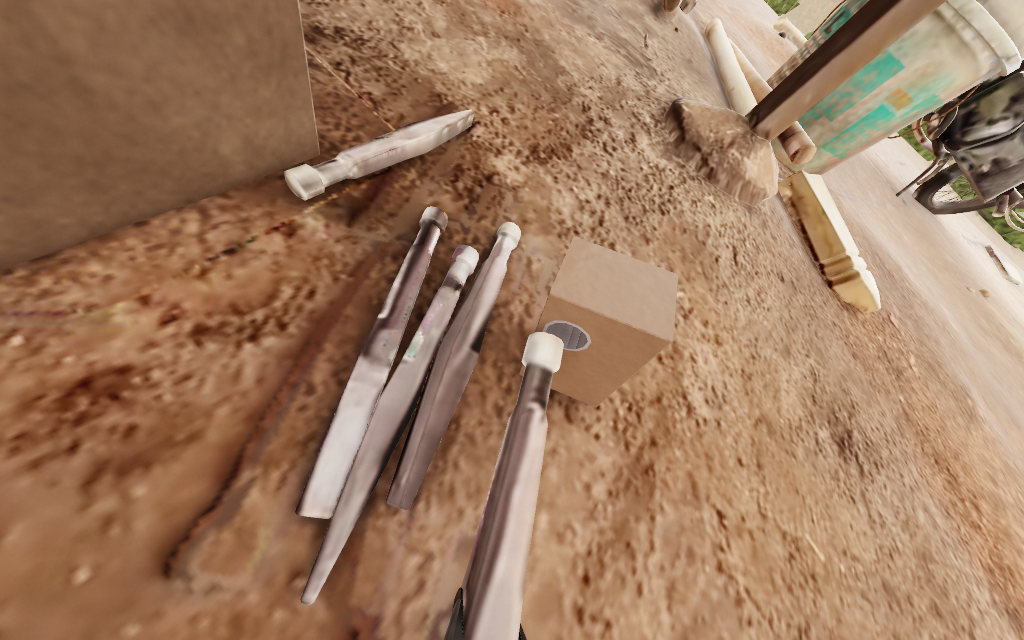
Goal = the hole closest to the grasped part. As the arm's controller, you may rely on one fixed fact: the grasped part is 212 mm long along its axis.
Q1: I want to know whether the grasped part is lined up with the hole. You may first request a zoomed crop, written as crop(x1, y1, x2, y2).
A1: crop(460, 280, 650, 470)
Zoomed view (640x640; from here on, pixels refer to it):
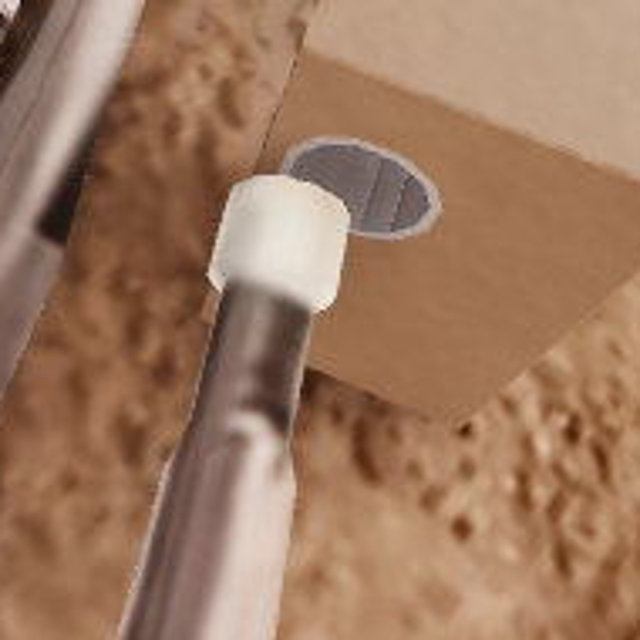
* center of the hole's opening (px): (358, 190)
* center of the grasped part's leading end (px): (289, 199)
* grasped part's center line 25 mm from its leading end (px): (259, 338)
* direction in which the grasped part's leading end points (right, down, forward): [0.25, -0.82, 0.52]
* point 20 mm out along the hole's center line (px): (322, 293)
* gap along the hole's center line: 2.1 mm
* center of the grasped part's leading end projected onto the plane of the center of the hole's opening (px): (293, 190)
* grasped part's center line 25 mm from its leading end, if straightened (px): (240, 327)
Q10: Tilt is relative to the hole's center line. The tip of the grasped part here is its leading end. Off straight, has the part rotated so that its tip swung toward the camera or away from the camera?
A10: Toward the camera
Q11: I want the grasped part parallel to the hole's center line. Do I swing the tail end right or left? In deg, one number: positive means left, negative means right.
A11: 8
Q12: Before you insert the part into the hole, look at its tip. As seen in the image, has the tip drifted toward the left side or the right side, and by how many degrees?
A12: The left side, 8 degrees
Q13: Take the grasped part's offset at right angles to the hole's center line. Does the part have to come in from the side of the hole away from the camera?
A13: Yes
